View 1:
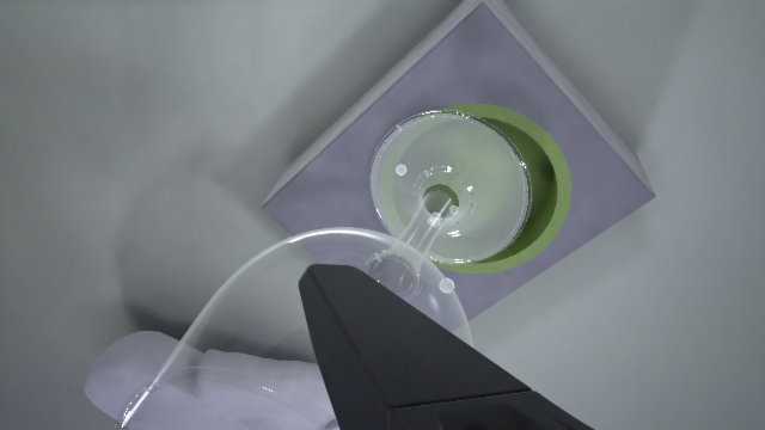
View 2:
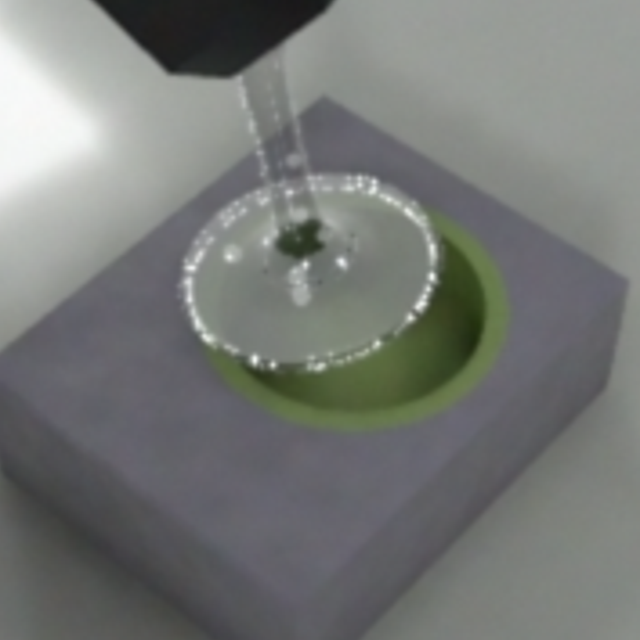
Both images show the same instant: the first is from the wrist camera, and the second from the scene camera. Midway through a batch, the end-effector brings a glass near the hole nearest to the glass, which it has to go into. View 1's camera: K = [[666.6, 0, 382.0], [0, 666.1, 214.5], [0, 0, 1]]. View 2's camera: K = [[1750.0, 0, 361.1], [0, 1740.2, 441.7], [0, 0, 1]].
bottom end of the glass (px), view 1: x=448, y=189
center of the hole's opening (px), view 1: x=473, y=194
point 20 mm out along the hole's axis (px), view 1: x=471, y=221
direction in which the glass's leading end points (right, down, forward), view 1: [0.31, -0.38, 0.87]
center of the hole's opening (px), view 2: x=352, y=305
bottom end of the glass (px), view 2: x=310, y=275
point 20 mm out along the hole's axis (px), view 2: x=354, y=241
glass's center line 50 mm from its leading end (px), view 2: x=267, y=89
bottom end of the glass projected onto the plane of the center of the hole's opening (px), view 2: x=310, y=293
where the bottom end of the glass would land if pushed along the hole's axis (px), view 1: x=449, y=182
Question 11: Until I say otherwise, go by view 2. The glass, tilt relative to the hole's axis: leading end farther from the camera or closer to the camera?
closer
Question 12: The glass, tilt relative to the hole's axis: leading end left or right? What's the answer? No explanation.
right
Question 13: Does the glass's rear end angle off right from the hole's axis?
no
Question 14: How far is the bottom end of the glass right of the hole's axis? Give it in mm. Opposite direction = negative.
-9
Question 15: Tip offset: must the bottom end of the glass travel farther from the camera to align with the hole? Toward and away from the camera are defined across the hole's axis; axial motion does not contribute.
no
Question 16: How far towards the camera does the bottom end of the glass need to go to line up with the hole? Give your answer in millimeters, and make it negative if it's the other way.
3
